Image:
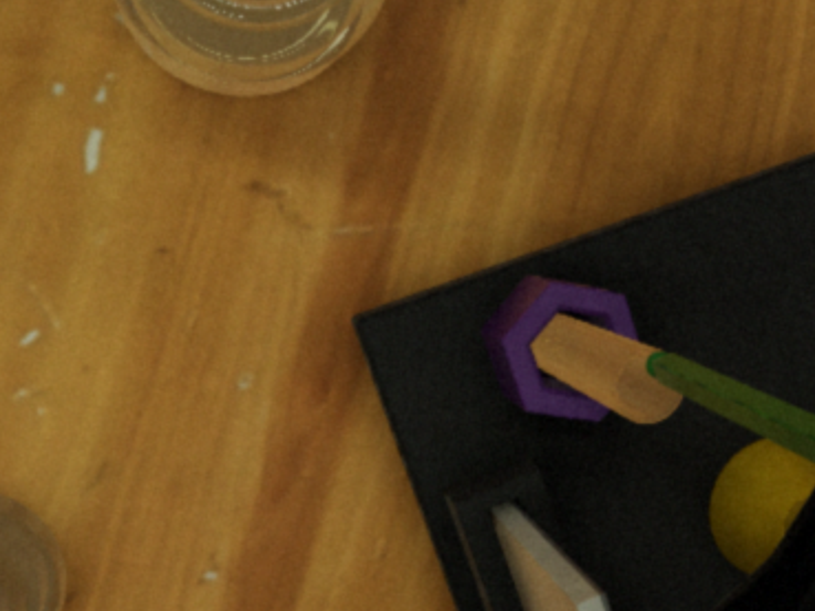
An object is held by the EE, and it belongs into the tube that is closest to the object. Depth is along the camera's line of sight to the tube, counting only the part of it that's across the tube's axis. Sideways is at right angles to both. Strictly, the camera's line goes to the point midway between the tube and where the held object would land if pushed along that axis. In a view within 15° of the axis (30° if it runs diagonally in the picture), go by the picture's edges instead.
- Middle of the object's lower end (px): x=656, y=363
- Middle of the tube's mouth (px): x=648, y=386
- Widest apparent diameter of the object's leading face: 26 px
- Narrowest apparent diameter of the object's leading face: 25 px
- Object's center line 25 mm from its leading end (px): x=700, y=384
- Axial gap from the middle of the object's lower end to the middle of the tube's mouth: 3.6 mm
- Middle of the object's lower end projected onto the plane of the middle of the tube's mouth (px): x=650, y=360
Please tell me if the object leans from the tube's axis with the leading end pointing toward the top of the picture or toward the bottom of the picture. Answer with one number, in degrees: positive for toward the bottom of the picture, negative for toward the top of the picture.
-1
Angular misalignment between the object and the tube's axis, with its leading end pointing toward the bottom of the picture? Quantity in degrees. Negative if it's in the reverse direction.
-1
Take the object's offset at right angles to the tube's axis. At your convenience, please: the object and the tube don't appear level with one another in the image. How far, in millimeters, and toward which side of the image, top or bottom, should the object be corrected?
Toward the bottom, 3.9 mm
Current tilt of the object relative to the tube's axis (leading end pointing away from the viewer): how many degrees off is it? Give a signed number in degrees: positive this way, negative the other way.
0
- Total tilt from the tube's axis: 1 deg
